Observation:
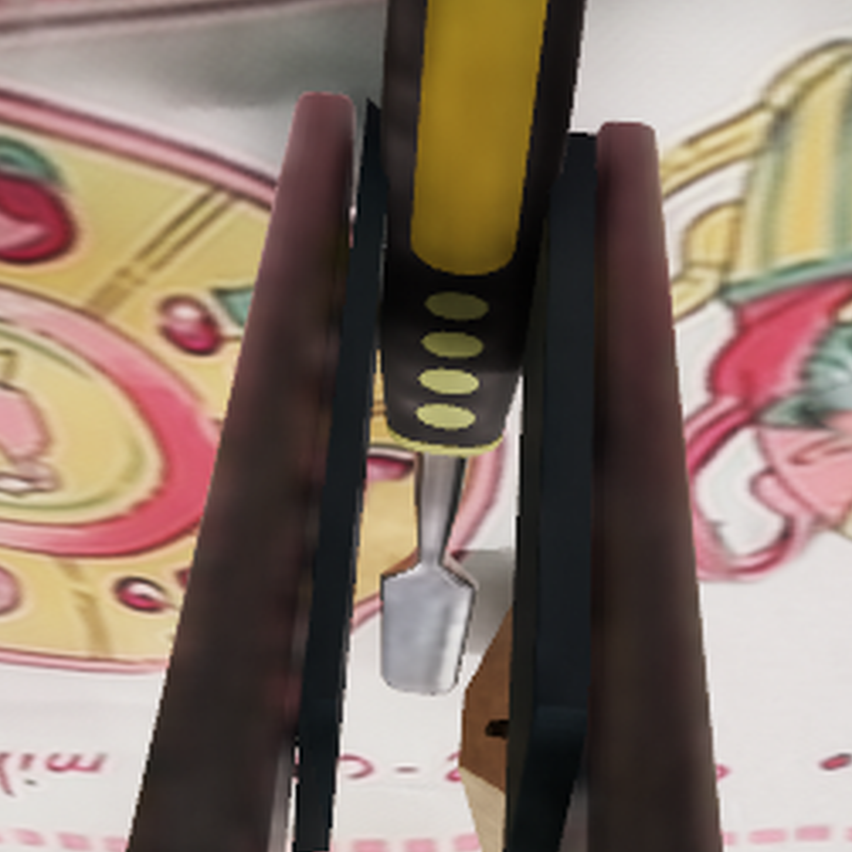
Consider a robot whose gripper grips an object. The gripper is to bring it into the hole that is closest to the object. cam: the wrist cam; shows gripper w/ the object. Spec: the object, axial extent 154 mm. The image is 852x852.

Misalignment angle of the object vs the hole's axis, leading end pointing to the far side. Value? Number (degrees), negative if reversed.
3
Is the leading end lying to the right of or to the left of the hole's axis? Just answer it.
left
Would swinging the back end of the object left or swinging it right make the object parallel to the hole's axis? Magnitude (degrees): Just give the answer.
left, 10°
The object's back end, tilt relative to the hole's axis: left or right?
right
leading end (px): (417, 693)
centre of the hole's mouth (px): (528, 729)
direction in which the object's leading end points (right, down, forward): [-0.02, 0.68, 0.73]
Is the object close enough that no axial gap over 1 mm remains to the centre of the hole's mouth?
no
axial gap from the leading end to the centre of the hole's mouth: 11.6 mm
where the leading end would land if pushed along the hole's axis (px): (434, 749)
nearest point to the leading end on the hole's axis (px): (514, 673)
